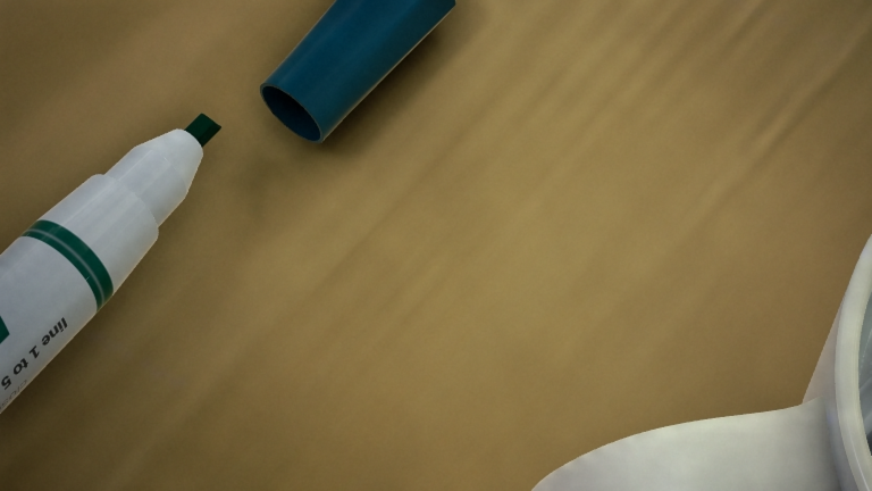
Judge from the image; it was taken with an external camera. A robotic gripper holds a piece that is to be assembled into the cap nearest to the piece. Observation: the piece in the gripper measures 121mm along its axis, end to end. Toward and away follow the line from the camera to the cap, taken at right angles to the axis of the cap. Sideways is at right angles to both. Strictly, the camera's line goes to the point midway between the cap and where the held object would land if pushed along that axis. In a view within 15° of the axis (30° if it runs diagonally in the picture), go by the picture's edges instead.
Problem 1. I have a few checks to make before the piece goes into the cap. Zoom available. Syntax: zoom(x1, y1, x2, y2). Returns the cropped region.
zoom(60, 0, 380, 320)
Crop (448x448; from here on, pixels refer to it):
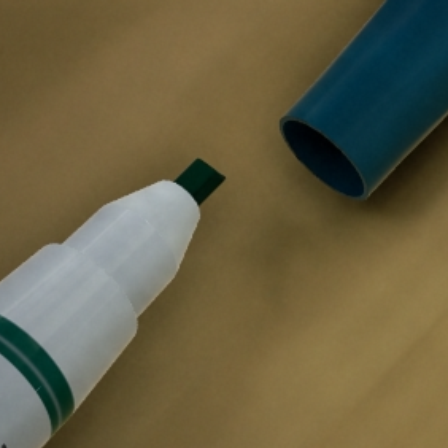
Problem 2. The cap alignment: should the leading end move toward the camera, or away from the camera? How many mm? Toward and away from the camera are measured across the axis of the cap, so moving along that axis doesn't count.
5 mm away
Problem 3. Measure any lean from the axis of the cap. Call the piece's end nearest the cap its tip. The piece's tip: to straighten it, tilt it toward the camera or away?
Toward, by 9°.
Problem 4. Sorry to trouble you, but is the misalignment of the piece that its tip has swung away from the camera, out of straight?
Yes
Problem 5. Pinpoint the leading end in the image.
(218, 165)
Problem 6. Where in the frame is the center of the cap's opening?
(323, 158)
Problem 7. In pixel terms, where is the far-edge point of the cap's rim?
(311, 170)
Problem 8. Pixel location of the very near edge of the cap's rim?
(335, 146)
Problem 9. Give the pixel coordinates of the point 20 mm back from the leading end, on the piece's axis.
(113, 271)
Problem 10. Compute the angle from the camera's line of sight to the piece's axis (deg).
63
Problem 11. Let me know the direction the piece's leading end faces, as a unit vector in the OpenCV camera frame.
[0.60, -0.65, 0.47]
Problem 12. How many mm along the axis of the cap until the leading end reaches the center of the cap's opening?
12 mm
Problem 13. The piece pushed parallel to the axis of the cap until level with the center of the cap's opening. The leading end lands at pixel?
(280, 99)
